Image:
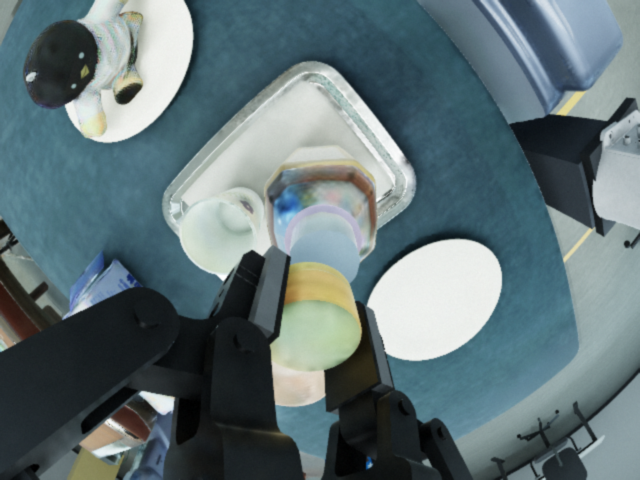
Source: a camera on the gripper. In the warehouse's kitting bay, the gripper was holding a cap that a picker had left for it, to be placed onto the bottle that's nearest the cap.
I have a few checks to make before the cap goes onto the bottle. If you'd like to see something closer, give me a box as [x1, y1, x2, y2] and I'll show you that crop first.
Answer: [200, 220, 380, 400]
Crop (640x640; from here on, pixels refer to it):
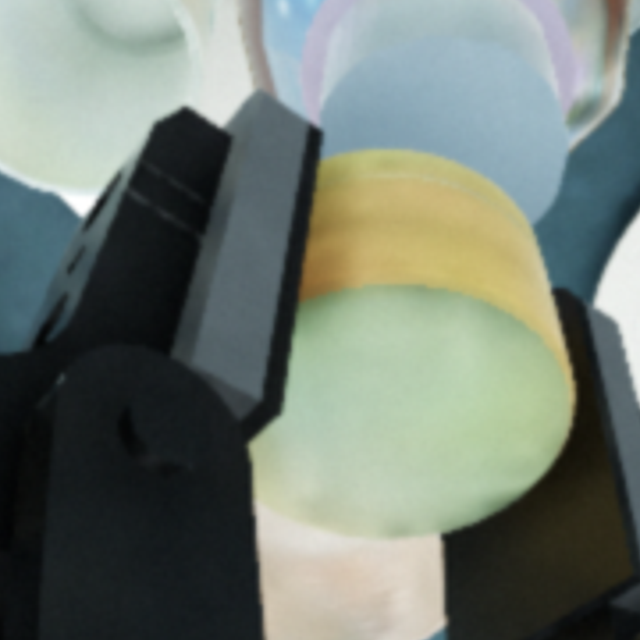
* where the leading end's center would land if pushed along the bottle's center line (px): (386,230)
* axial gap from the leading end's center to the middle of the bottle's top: 10.3 mm
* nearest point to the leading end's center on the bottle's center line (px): (444,206)
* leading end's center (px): (383,286)
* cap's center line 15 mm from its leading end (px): (388,386)
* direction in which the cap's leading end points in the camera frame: [-0.07, -0.41, 0.91]

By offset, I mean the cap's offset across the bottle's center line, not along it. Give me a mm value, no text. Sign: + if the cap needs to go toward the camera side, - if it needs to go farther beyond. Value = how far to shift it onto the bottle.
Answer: 9.6

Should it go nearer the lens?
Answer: Yes
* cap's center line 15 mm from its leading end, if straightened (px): (378,386)
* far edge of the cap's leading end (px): (385,402)

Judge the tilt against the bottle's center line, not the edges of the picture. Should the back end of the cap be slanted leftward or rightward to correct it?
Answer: It should be slanted leftward.
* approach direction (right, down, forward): [-0.01, -0.40, 0.91]

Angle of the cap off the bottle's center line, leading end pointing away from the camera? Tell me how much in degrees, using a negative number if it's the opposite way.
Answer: 0
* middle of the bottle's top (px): (442,154)
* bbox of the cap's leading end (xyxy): [223, 147, 541, 402]
